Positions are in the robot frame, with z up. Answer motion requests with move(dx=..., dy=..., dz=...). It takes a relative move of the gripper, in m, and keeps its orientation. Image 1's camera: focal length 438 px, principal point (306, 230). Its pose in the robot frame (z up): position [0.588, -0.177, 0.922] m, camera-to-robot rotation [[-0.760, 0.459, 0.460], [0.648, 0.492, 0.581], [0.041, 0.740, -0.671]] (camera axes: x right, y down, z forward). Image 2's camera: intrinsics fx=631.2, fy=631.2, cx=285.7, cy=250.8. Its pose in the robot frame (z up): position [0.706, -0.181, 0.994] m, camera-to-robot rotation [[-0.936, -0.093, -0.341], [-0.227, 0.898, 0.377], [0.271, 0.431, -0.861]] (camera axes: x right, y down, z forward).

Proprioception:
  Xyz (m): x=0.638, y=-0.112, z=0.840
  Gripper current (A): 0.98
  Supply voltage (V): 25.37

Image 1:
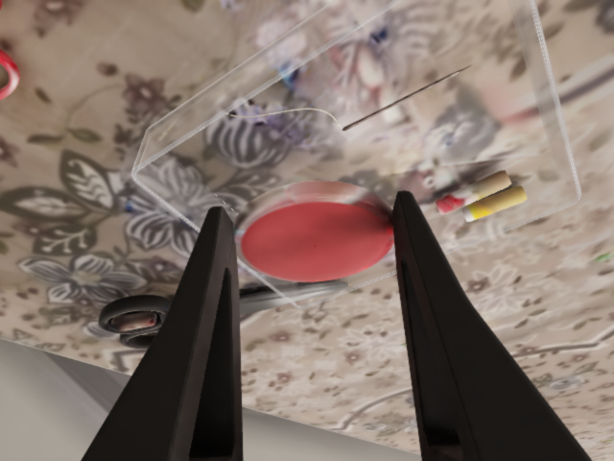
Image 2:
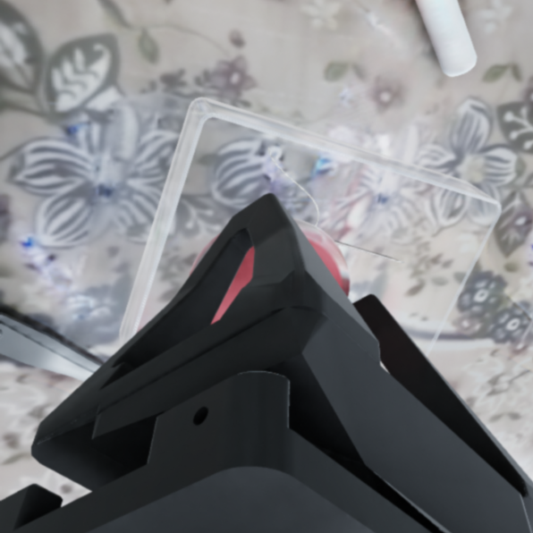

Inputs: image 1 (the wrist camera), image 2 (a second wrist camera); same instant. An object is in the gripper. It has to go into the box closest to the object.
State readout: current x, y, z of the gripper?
x=0.638, y=-0.112, z=0.840
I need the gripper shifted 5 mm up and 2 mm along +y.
move(dx=0.000, dy=0.002, dz=0.005)
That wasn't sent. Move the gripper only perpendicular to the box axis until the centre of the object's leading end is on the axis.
move(dx=-0.019, dy=0.002, dz=0.000)
